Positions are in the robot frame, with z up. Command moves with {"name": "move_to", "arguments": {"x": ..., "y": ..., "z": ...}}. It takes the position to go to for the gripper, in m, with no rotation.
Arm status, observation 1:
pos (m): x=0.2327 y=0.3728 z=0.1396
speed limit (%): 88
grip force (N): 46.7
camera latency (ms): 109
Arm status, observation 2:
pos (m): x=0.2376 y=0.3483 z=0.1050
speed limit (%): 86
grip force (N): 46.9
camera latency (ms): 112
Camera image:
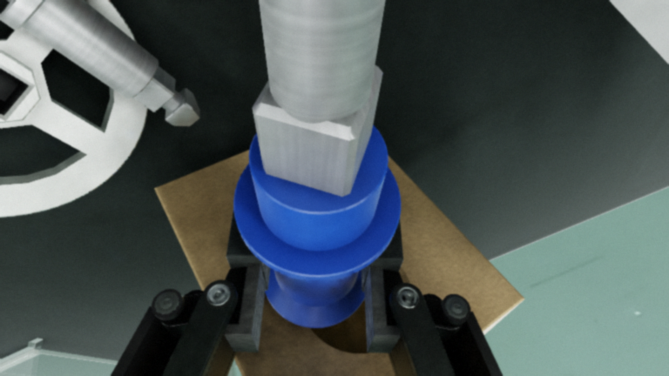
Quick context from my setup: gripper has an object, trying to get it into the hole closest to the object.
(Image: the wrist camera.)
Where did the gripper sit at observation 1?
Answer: x=0.2327 y=0.3728 z=0.1396

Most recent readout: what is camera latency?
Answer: 112 ms

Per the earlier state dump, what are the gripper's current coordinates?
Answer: x=0.2376 y=0.3483 z=0.1050

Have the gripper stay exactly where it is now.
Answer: {"name": "move_to", "arguments": {"x": 0.2376, "y": 0.3483, "z": 0.1050}}
